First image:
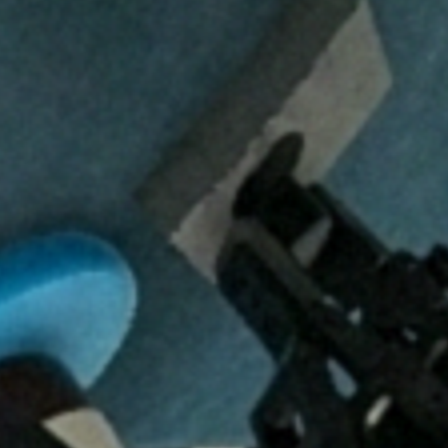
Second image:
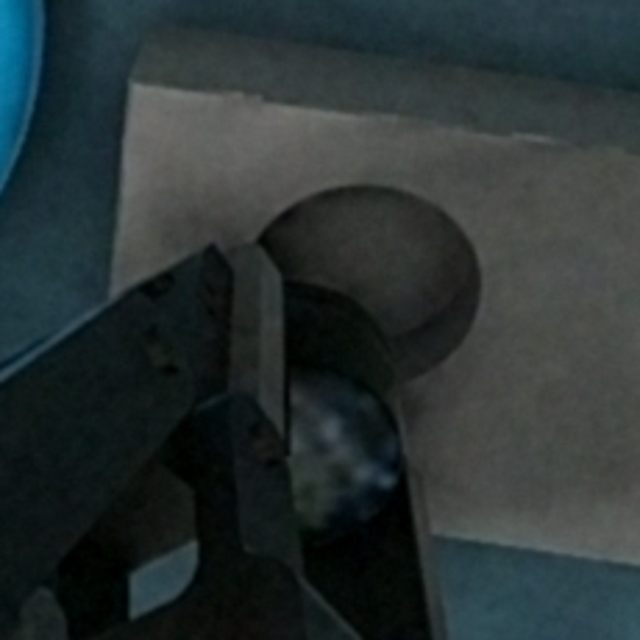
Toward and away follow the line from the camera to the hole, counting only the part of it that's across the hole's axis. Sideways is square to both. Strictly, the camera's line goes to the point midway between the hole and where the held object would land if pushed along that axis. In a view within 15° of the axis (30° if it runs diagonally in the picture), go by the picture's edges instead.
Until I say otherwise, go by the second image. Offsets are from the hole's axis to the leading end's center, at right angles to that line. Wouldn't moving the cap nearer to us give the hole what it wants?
Yes
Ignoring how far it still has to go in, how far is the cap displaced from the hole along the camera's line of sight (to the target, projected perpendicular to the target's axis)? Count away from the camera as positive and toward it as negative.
+12.6 mm
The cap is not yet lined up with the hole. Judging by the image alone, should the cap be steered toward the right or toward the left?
Toward the right
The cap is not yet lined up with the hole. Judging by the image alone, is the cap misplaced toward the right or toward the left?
Toward the left
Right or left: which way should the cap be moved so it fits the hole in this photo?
right
